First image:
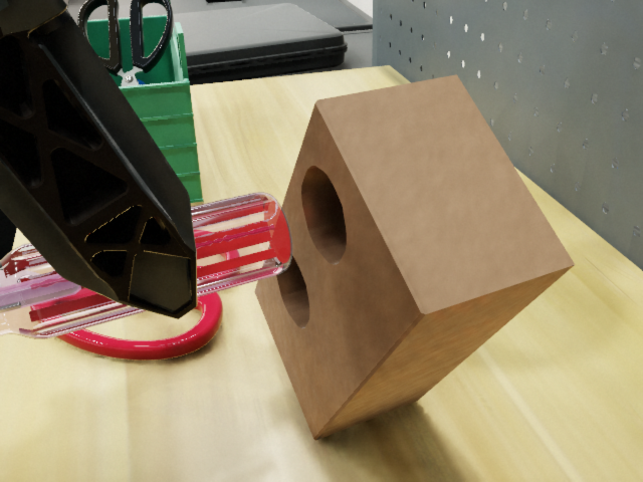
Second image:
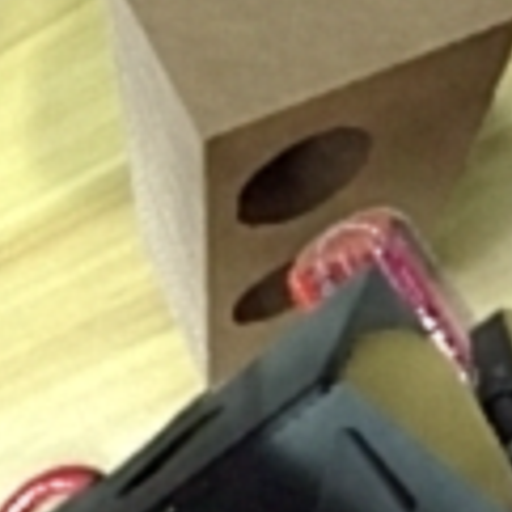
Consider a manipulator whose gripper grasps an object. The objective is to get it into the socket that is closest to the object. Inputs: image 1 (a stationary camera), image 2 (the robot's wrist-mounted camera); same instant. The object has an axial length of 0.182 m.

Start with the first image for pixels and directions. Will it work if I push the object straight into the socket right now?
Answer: Yes. It's lined up and straight, so push it straight in.
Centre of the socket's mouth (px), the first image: (323, 215)
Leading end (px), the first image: (279, 230)
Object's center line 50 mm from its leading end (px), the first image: (83, 279)
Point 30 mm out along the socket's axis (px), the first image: (215, 243)
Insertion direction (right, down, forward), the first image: [0.90, -0.24, 0.37]
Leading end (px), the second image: (342, 242)
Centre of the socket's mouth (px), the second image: (306, 178)
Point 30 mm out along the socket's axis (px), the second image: (403, 334)
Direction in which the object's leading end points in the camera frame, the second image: [-0.47, -0.69, 0.56]
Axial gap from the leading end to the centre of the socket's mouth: 12.3 mm
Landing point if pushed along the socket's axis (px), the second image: (306, 183)
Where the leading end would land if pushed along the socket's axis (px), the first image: (321, 219)
